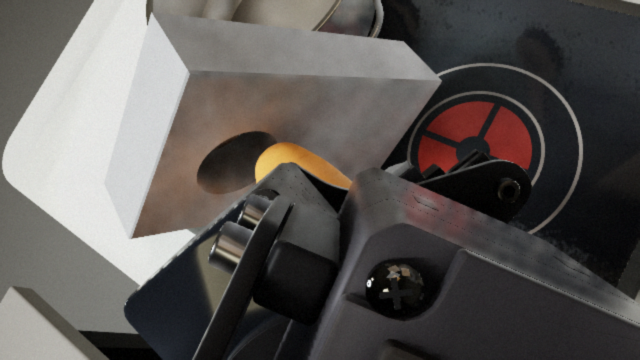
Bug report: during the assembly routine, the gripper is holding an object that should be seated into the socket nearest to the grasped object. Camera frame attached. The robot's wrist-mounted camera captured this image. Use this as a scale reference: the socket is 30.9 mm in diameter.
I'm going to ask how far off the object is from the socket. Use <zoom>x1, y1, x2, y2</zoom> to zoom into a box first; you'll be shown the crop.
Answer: <zoom>130, 20, 390, 280</zoom>
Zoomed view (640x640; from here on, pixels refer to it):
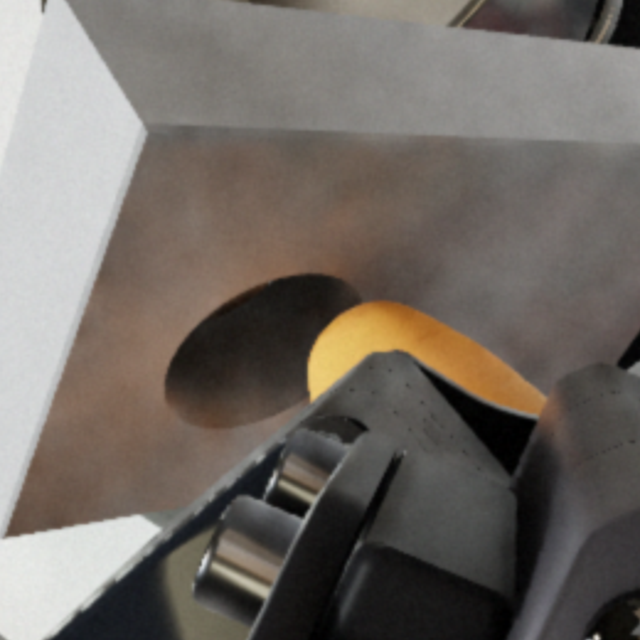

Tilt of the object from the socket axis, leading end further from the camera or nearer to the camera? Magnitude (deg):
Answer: 18° nearer

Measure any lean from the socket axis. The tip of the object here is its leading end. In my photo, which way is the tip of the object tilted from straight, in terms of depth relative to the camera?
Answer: Toward the camera

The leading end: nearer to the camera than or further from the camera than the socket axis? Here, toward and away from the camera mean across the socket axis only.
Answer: Nearer
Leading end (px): [340, 319]
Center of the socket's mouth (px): [267, 354]
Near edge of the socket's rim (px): [229, 300]
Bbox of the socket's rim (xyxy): [164, 274, 364, 428]
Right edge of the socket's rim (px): [360, 296]
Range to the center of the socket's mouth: 18.4 cm
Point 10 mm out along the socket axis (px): [299, 406]
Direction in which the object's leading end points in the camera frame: [-0.60, -0.79, 0.16]
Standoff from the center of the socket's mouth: 0.3 cm
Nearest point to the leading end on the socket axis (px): [277, 369]
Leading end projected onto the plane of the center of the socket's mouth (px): [330, 304]
